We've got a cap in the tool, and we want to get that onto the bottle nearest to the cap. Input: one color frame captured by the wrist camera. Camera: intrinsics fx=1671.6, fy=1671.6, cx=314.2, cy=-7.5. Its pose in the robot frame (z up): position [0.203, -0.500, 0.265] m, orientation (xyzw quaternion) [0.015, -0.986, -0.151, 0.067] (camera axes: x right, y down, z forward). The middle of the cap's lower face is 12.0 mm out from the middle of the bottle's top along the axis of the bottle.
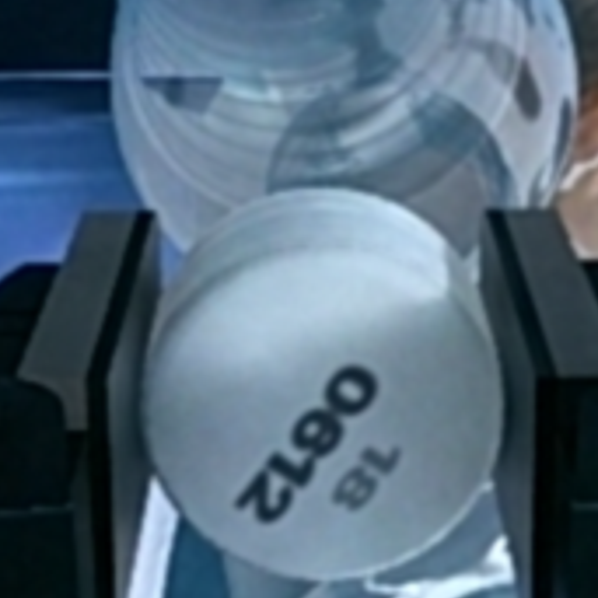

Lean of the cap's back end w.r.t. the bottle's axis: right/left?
left
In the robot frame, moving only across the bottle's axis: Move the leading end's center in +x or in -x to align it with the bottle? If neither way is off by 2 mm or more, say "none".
-x
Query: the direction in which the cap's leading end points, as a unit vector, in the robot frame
[-0.13, 0.08, -0.99]
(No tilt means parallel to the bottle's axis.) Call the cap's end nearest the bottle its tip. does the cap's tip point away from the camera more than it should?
yes
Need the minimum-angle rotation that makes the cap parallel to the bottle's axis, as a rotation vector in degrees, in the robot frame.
[-5, -7, 0]
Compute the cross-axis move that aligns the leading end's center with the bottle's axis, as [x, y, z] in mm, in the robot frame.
[-10.5, -3.0, 0.0]
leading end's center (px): [320, 340]
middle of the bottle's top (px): [411, 252]
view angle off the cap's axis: 24°
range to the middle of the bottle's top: 16.8 cm
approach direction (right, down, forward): [-0.13, -0.30, 0.95]
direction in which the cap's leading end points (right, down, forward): [0.00, -0.22, 0.98]
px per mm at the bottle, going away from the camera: 9.0
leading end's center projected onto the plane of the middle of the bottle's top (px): [304, 280]
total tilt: 9°
